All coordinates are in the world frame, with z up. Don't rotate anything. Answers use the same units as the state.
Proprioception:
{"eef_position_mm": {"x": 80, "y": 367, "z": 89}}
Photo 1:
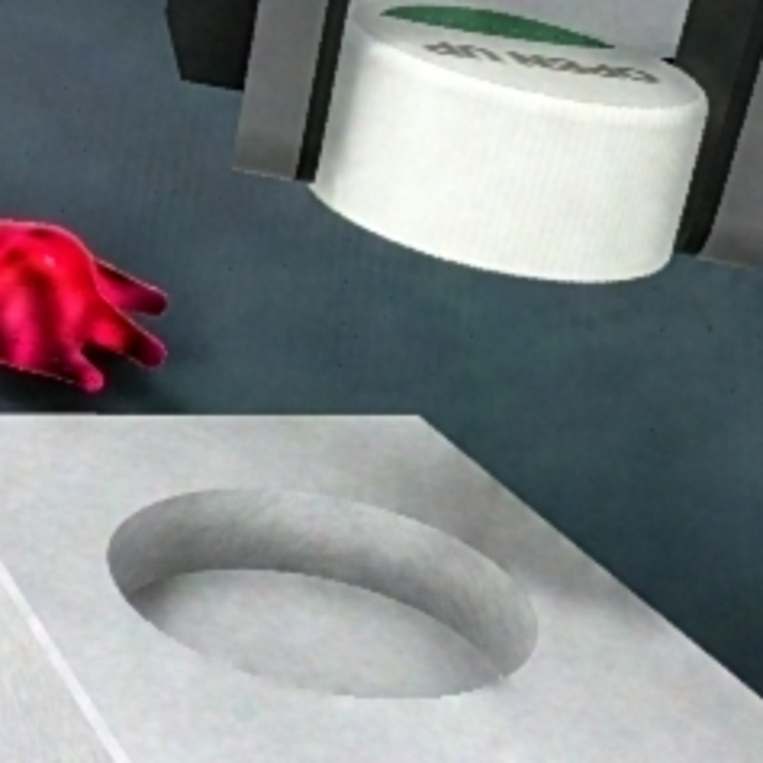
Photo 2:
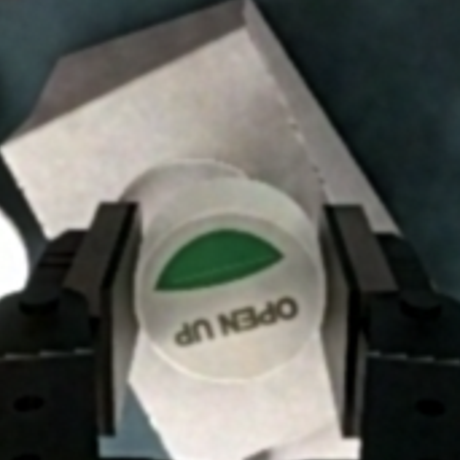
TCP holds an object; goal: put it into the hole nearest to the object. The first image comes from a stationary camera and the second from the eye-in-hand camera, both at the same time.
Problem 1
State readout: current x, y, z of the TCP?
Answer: {"x": 80, "y": 367, "z": 89}
